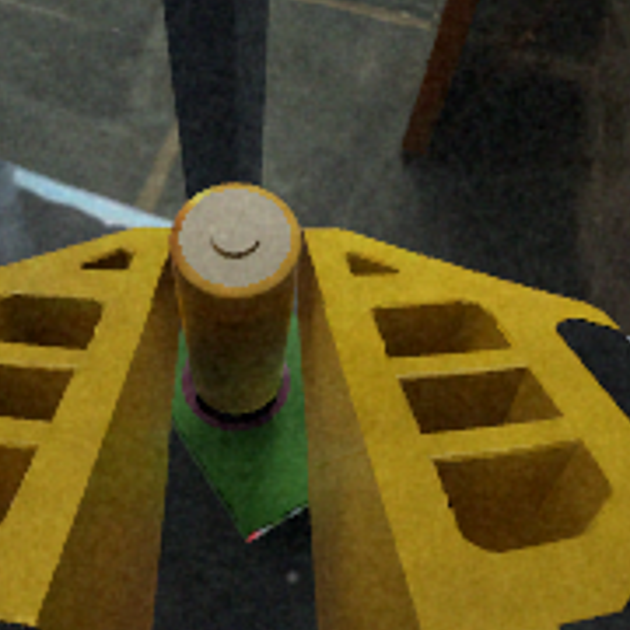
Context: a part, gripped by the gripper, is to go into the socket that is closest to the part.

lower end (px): [237, 373]
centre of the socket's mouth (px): [235, 380]
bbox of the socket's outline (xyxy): [189, 337, 282, 423]
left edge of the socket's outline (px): [189, 379]
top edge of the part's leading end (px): [236, 333]
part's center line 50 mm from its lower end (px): [235, 232]
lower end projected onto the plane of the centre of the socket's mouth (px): [237, 379]
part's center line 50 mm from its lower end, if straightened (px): [235, 259]
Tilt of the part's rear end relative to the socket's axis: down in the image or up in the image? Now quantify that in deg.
up, 4°
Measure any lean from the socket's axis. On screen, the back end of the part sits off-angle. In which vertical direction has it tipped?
Up
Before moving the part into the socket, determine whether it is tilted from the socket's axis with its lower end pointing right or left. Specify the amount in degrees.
0°
